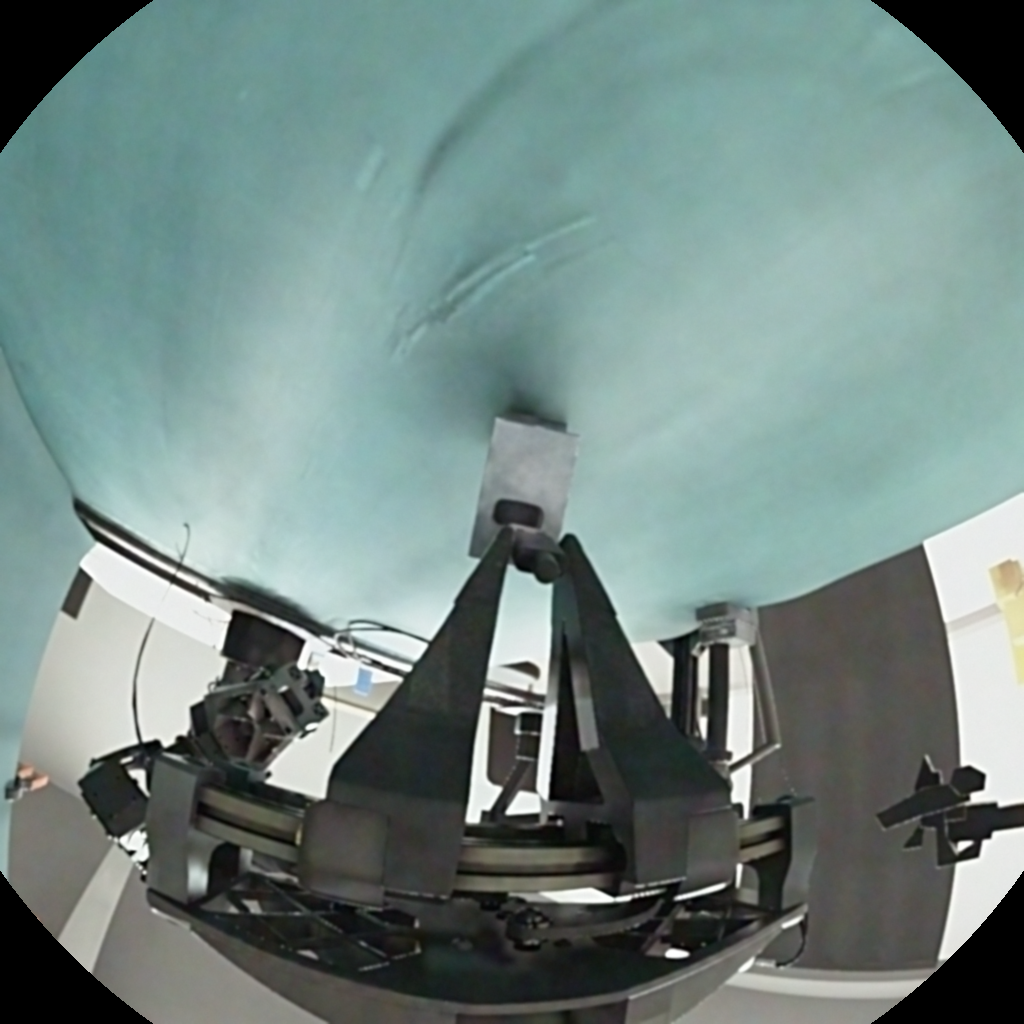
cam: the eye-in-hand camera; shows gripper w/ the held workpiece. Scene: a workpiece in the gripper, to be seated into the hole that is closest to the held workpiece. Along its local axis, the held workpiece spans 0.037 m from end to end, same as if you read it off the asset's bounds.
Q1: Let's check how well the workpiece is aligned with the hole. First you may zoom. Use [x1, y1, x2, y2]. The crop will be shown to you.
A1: [480, 480, 590, 590]
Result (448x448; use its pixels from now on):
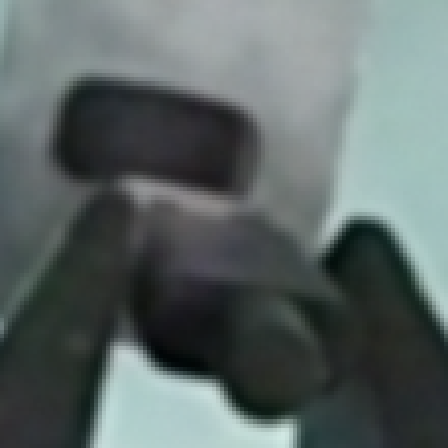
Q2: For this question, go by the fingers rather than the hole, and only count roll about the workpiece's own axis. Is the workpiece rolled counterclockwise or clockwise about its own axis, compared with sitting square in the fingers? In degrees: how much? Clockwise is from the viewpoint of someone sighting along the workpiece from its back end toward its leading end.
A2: clockwise, 1.4°
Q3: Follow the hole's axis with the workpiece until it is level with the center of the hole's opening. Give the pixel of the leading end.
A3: x=184, y=214
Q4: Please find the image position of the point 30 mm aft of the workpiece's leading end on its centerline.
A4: x=252, y=341
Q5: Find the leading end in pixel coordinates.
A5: x=186, y=217
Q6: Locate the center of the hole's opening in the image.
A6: x=153, y=146
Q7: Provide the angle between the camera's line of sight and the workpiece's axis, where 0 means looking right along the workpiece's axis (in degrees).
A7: 17.3°
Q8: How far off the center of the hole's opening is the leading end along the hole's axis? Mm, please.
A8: Hard to tell when looking along the axis: roughly 0 to 11 mm. A look from the side would help.
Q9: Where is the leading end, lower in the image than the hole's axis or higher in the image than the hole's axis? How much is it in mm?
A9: lower, 5.6 mm
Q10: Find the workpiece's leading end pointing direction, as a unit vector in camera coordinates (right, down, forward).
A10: [-0.11, -0.21, 0.97]
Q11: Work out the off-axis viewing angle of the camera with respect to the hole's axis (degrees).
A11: 1.9°
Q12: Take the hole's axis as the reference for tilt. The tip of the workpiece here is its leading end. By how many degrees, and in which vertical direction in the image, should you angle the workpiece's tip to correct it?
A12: 11.6° down
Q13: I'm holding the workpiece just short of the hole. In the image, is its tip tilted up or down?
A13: Up
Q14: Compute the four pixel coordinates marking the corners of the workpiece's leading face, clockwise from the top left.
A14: x=119, y=176, x=265, y=205, x=251, y=258, x=107, y=230
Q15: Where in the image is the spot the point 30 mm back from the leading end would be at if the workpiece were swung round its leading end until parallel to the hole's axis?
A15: x=206, y=247
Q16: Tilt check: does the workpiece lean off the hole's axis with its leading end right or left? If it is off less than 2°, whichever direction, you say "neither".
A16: left
